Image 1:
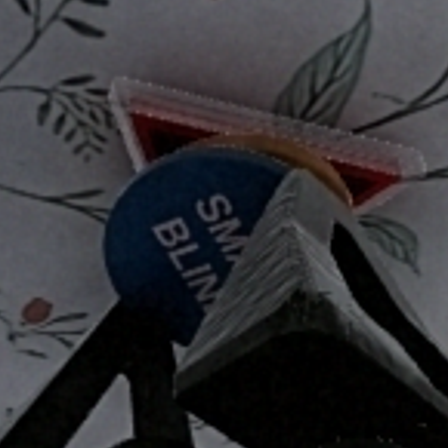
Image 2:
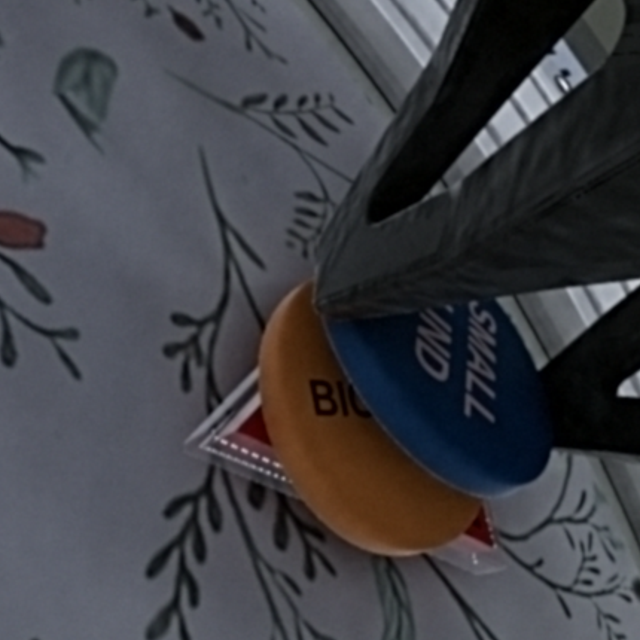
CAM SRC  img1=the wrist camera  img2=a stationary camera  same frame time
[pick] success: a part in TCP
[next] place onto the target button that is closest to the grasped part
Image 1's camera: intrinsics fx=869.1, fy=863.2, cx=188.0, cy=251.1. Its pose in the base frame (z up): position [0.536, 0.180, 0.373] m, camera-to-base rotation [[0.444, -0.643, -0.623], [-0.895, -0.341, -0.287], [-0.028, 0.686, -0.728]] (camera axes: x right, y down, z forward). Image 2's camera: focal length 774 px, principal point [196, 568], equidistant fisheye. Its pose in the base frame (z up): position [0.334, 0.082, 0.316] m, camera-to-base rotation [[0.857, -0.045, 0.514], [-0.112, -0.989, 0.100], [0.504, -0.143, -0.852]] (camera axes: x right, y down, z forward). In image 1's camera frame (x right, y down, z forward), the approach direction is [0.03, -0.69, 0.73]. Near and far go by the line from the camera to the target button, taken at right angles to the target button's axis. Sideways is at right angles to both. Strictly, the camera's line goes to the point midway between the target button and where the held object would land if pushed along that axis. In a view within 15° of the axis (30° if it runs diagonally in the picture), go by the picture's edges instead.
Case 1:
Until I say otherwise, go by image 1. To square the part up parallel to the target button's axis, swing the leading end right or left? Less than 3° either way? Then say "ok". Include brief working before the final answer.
Leading end at [224, 249]
10 mm back along its center line: [216, 277]
If it were straight, that would be at [224, 284]
The difference has a component of 7.3 px left
At about 5.05 px/mm, that's 7.3 / 5.05 = 1.4 mm
Its back end leans asin(1.4 / 10) = 8° that way, so its leading end points right
Final answer: left
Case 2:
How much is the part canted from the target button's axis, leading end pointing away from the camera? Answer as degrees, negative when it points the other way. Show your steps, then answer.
Leading end at [224, 249]
10 mm back along its center line: [216, 277]
If it were straight, that would be at [224, 284]
The difference has a component of 5.6 px towards the camera
At about 3.54 px/mm, that's 5.6 / 3.54 = 1.6 mm
Its back end leans asin(1.6 / 10) = 9° that way, so its leading end points away from the camera
Final answer: 9
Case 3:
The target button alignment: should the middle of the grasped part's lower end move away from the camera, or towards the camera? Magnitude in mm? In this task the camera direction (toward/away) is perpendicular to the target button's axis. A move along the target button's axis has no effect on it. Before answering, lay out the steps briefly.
Image 1: leading end at [224, 249], target button at [241, 240]
Image 2: leading end at [433, 359], target button at [400, 401]
Let g be the gap along the axis, d the offset away from image 1's camera, and s the offset to the right in image 1
s ≈ -3.7 mm
In image 1 it looks 1.9 mm out along the axis: 0.68 g + 0.74 d + 0.01 s = 1.9
In image 2 it looks 7.7 mm out along the axis: 0.77 g - 0.64 d + 0.09 s = 7.7
Solving: g = 7.1 mm, d = -4.0 mm
Final answer: 4.0 mm away
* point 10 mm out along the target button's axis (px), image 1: [242, 272]
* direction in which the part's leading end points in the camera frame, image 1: [0.18, -0.56, 0.81]
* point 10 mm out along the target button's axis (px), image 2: [445, 382]
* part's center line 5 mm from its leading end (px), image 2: [455, 343]
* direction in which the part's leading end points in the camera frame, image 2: [-0.53, 0.34, 0.78]
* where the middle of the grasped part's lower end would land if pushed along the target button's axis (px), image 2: [401, 373]
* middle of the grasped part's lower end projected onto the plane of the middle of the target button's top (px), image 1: [224, 226]
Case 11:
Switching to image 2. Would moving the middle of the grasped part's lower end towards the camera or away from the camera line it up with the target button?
towards
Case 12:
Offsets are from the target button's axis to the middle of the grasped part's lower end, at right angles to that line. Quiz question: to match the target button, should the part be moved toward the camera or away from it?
Toward it
